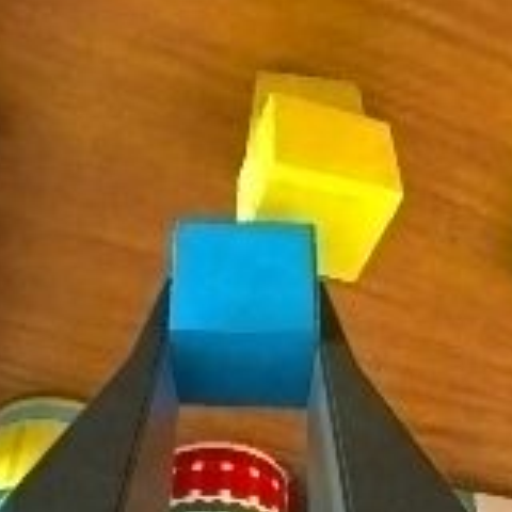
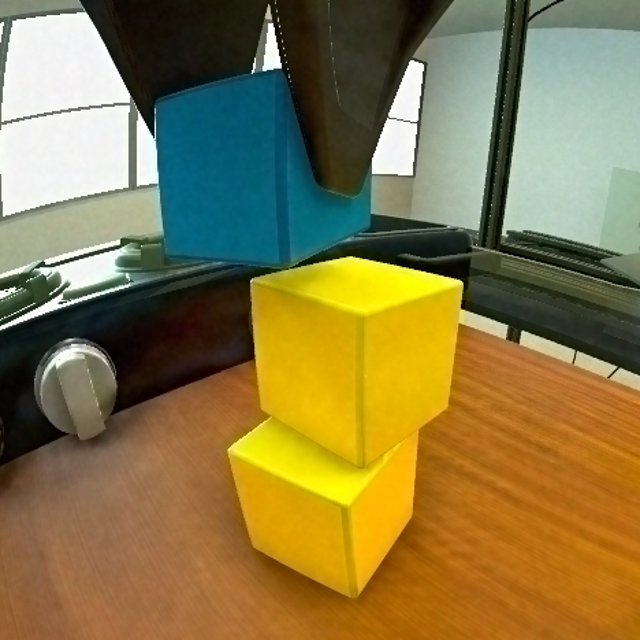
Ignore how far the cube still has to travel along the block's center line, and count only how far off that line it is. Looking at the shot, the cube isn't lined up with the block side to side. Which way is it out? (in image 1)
Left

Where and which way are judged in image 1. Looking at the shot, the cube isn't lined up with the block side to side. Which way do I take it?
Right

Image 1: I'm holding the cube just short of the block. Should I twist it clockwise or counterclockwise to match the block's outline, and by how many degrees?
Clockwise, 15 degrees.

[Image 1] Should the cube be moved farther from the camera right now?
No

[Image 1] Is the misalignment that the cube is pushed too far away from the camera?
Yes

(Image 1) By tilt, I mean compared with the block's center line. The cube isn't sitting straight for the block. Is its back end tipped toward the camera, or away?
Away
